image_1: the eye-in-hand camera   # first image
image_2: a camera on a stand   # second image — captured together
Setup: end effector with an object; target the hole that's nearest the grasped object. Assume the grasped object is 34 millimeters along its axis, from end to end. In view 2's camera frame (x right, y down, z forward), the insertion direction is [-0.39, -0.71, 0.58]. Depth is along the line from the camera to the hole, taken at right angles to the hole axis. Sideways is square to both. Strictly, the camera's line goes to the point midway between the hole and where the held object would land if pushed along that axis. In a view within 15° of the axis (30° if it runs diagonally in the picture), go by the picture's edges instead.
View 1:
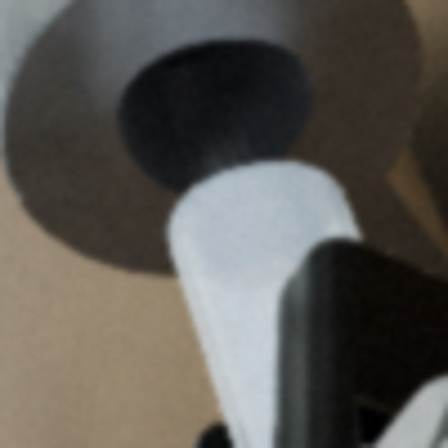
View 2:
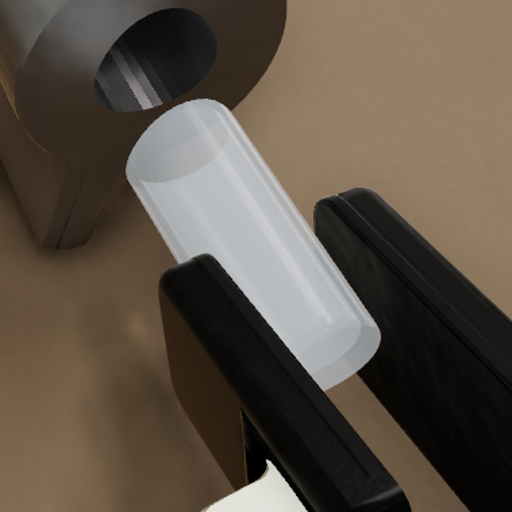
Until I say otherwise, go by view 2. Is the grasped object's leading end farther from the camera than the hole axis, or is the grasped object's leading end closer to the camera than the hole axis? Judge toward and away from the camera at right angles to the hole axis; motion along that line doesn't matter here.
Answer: farther
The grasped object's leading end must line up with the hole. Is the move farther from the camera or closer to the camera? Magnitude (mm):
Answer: 1.3 mm closer
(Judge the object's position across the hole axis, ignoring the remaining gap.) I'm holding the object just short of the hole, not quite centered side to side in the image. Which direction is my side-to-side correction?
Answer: Rightward.
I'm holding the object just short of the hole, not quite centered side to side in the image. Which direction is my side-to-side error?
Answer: Leftward.
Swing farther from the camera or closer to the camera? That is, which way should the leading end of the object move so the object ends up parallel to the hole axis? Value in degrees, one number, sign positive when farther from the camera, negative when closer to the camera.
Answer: 0
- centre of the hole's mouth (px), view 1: (215, 116)
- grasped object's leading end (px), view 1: (256, 229)
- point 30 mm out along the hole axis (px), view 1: (295, 345)
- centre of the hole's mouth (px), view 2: (157, 63)
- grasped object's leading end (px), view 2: (182, 145)
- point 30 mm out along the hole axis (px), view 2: (264, 234)
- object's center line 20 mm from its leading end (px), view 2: (259, 265)
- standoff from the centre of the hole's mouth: 12.5 mm
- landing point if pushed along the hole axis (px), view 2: (142, 79)
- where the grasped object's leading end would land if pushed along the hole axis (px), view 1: (225, 141)
